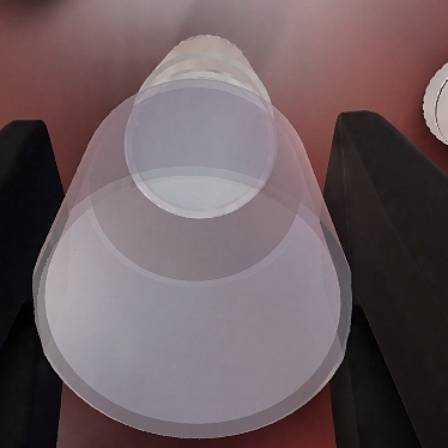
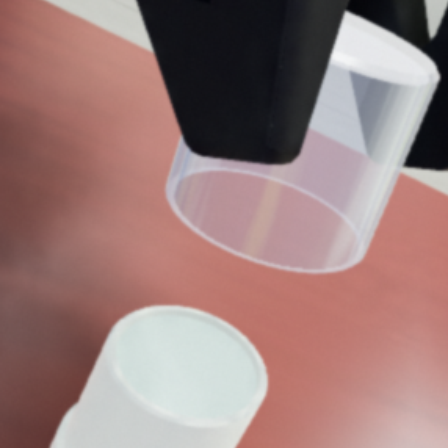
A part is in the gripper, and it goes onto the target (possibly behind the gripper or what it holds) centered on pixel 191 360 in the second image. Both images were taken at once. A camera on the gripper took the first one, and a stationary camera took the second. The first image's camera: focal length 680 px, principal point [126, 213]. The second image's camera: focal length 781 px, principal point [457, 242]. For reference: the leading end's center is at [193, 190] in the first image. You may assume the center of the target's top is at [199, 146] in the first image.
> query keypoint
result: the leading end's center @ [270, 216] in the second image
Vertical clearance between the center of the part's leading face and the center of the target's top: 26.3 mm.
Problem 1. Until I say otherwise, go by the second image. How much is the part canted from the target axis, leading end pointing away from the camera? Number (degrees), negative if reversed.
-6

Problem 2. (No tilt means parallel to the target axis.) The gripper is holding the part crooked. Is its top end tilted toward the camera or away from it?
away
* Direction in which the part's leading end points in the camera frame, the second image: [-0.40, 0.84, 0.37]
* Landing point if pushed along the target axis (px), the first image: [198, 144]
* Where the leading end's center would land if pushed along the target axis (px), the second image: [194, 362]

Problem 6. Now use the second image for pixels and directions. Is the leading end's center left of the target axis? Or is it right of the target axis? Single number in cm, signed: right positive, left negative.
0.0
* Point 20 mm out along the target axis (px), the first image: [197, 179]

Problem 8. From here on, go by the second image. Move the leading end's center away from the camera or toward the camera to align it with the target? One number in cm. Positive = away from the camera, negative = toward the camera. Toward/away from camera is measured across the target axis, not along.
0.0
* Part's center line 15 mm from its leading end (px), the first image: [191, 258]

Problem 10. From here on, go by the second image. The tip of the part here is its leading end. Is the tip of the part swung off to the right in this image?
Yes.

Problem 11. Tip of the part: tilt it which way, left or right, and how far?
7° to the left

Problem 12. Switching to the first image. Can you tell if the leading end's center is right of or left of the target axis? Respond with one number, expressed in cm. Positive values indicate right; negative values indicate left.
0.0
